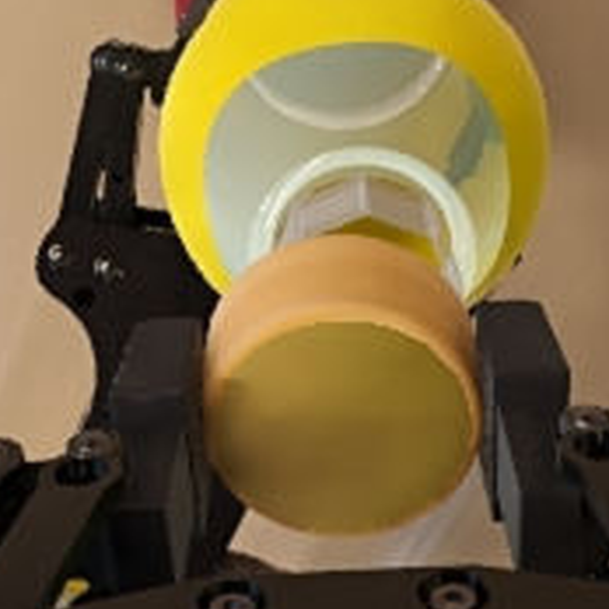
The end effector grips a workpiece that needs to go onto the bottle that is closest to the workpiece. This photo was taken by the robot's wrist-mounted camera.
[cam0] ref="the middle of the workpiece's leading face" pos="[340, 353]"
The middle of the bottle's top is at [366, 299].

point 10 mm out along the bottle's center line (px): [369, 331]
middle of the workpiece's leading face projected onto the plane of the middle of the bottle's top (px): [337, 295]

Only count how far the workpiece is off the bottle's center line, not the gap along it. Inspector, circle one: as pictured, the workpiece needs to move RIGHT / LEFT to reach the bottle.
Right
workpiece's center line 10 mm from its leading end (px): [341, 399]
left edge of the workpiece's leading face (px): [208, 361]
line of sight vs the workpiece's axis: 31.3 degrees
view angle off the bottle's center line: 24.0 degrees

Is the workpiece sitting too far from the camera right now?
No
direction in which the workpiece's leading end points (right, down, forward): [0.00, -0.52, 0.86]
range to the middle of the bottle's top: 15.9 cm
